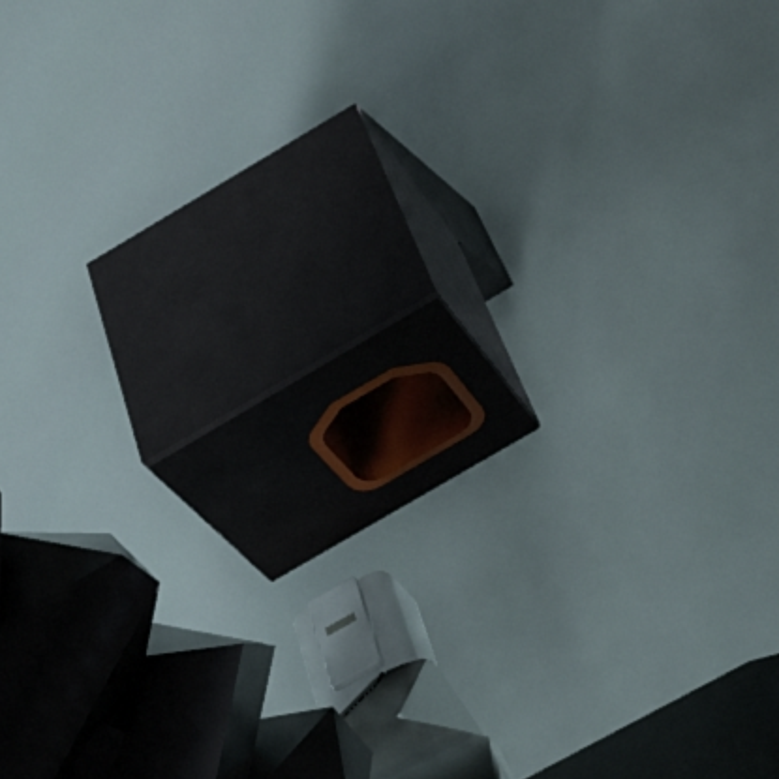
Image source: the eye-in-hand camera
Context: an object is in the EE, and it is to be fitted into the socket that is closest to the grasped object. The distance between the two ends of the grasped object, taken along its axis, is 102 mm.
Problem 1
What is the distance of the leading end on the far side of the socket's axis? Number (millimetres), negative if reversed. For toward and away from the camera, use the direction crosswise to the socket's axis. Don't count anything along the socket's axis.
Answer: 13.1

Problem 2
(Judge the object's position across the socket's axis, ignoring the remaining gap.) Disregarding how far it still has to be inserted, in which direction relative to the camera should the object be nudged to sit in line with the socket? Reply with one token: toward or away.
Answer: toward

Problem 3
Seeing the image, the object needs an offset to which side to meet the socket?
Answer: The right

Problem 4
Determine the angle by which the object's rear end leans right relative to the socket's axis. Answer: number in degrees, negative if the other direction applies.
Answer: -1

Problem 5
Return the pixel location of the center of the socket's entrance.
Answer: [398, 427]

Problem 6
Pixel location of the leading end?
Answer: [355, 613]

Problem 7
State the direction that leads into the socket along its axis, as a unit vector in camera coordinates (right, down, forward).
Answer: [-0.33, -0.69, 0.64]

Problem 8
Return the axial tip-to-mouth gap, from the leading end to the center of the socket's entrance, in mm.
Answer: 7.5

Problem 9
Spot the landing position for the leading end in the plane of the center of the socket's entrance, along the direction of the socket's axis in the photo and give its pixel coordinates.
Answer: [333, 551]

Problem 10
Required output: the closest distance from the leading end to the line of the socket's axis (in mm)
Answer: 16.0
